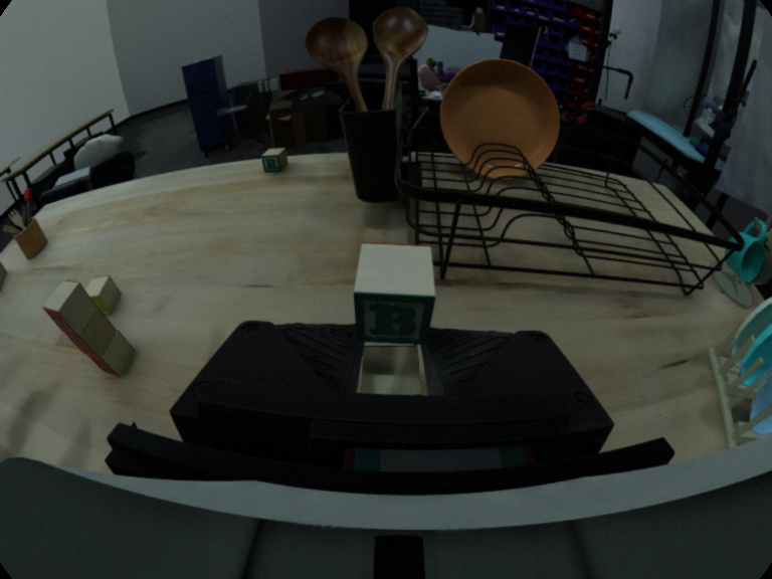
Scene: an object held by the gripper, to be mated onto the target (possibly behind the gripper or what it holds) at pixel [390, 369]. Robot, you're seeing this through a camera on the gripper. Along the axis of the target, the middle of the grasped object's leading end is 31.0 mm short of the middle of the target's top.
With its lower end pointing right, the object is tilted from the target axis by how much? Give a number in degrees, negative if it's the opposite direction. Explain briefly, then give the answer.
Lower end at (392,316)
20 mm back along its center line: (394,284)
If it were straight, that would be at (393,284)
The difference has a component of 1.3 px right
At about 2.48 px/mm, that's 1.3 / 2.48 = 0.5 mm
Its tail end leans asin(0.5 / 20) = 1° that way, so its lower end points left
=> -1
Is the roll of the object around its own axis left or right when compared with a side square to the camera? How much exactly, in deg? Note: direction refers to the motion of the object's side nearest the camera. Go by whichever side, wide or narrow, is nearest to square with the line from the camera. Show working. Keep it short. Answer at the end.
Across its lower end, its midline runs from (360,314) to (425,317)
Square to the camera, that would run from (360,314) to (425,318)
So it's rolled about 1° right
=> right, 1°
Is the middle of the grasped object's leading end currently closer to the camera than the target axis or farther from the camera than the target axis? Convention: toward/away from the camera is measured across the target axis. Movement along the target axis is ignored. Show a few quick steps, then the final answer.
Lower end at (392,316), target at (390,369)
Gap along the axis ≈ 31.0 mm
Pushed straight on, it lands at (391,354)
Its miss has a component of 15.6 px farther from the camera
Scale that way ≈ 1.65 px/mm
Offset = 15.6 / 1.65 = 9.5 mm
=> farther
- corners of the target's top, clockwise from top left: (362,345), (417,344), (421,395), (360,396)
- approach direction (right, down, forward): [0.00, 0.70, 0.71]
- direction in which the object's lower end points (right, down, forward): [-0.02, 0.71, 0.71]
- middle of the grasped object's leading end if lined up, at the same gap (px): (391,333)
